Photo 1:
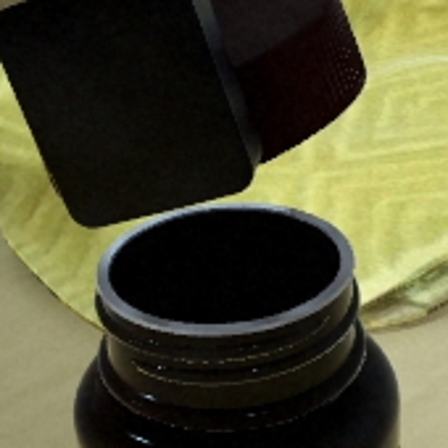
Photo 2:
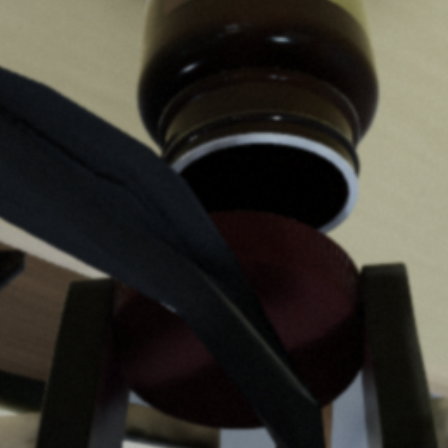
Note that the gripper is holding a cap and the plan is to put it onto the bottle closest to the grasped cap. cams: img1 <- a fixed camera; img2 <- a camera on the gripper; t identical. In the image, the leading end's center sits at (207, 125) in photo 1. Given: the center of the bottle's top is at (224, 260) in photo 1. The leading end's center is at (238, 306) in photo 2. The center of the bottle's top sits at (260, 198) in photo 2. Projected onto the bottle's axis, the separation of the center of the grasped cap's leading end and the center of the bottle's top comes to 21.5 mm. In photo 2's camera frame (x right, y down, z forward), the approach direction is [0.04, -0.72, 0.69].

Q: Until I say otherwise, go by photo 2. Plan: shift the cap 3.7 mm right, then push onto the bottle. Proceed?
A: Not yet. Tilt the cap's back end 16° away from the camera, pivoting on its leading end. Then make that move, and push it straight on.
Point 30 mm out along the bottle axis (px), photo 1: (207, 50)
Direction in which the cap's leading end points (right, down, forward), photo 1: [0.35, 0.85, 0.40]
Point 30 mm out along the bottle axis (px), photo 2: (261, 352)
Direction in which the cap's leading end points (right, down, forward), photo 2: [0.06, -0.49, 0.87]
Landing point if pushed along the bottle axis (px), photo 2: (239, 199)
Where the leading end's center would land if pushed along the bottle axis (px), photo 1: (220, 274)
